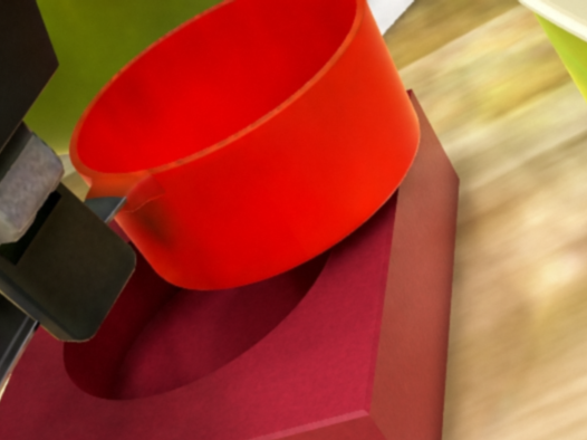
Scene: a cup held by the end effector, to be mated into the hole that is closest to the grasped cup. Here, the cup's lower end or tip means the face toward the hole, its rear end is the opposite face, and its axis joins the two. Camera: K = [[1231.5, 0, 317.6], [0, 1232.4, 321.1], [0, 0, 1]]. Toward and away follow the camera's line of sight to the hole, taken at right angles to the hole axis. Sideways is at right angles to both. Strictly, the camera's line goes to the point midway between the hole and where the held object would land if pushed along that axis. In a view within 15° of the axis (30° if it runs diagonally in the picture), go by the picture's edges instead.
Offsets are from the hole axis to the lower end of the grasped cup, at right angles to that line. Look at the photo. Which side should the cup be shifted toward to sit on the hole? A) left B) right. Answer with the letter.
A
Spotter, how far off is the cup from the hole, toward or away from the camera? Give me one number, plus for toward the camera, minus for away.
-6.5 mm
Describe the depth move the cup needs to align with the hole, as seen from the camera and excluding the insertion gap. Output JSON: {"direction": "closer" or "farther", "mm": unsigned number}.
{"direction": "closer", "mm": 6.5}
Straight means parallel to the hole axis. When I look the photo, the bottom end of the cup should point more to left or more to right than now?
right
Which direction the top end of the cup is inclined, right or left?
It is inclined to the right.
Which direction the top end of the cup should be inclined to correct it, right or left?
It should be inclined to the left.
